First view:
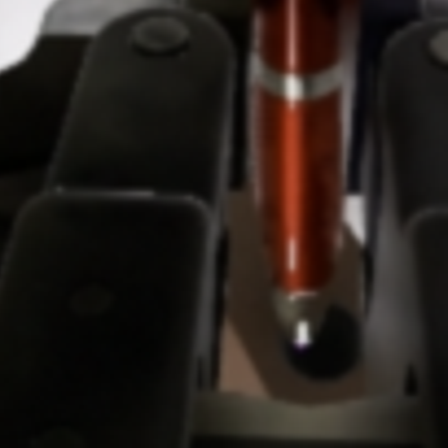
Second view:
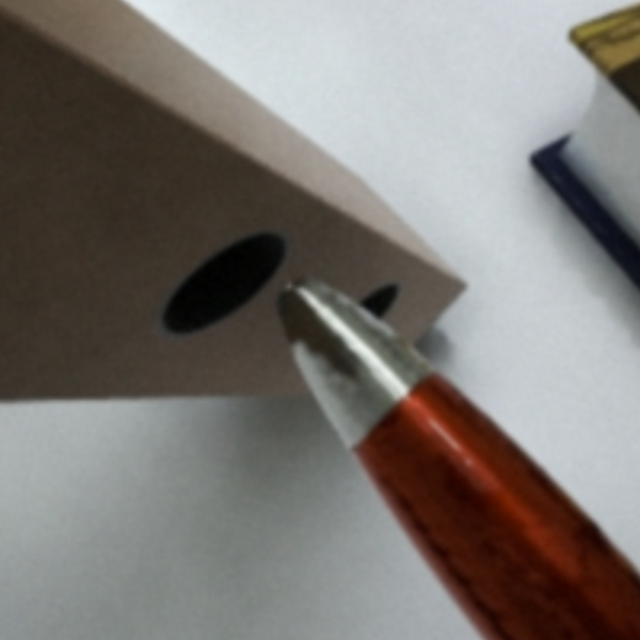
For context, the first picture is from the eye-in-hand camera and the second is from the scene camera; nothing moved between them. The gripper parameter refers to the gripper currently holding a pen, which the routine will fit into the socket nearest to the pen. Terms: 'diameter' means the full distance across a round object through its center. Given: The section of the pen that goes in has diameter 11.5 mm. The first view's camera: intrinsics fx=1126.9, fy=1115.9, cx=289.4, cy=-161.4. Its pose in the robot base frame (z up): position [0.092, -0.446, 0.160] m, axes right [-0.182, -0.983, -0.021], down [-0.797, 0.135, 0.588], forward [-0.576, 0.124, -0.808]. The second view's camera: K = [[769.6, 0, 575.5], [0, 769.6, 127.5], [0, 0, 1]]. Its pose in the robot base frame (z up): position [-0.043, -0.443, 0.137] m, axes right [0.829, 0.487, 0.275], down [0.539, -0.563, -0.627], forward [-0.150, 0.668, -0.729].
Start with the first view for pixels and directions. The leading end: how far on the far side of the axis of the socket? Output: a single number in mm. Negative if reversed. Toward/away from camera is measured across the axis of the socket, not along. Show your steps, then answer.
The first view: leading end at (301, 335), socket at (322, 340)
The second view: leading end at (291, 288), socket at (227, 283)
Let g be the gap along the axis, d the offset away from the first view's camera, and s the offset to the right in the first view
s ≈ -3.3 mm
In the first view it looks 0.6 mm out along the axis: 0.5 g + 0.87 d + 0.02 s = 0.6
In the second view it looks 4.0 mm out along the axis: 0.91 g + 0.41 d - 0.11 s = 4.0
Solving: g = 4.9 mm, d = -2.1 mm
Answer: -2.1

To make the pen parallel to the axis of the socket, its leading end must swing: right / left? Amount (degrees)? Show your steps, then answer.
Leading end at (301, 335)
50 mm back along its center line: (298, 86)
If it were straight, that would be at (305, 119)
The difference has a component of 8.4 px left
At about 7.81 px/mm, that's 8.4 / 7.81 = 1.1 mm
Its back end leans asin(1.1 / 50) = 1° that way, so its leading end points right
Answer: Left, 1°

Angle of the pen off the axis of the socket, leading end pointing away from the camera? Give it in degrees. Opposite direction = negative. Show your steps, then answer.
If it were straight, the pen would be seen about 30° from end-on
It's seen about 37° from end-on
Its back end leans 37 - 30 = 7° farther from the camera, so its leading end points closer to the camera
Answer: -7
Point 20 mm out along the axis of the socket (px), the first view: (325, 266)
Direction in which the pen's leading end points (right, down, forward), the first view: [0.01, 0.87, 0.49]
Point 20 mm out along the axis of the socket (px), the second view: (364, 439)
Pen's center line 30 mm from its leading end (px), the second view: (508, 538)
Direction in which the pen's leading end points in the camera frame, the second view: [-0.70, -0.69, 0.17]
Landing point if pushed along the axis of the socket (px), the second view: (258, 253)
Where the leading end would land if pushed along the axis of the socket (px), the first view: (301, 352)

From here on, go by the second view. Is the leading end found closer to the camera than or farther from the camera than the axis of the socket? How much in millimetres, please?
Closer, 1.0 mm

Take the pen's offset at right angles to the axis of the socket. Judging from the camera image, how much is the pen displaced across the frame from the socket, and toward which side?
3.8 mm toward the right

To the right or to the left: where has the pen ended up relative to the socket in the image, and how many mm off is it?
To the right, 3.8 mm

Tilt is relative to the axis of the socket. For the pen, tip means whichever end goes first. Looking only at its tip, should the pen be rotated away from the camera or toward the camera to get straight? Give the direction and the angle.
Away from the camera, 7°
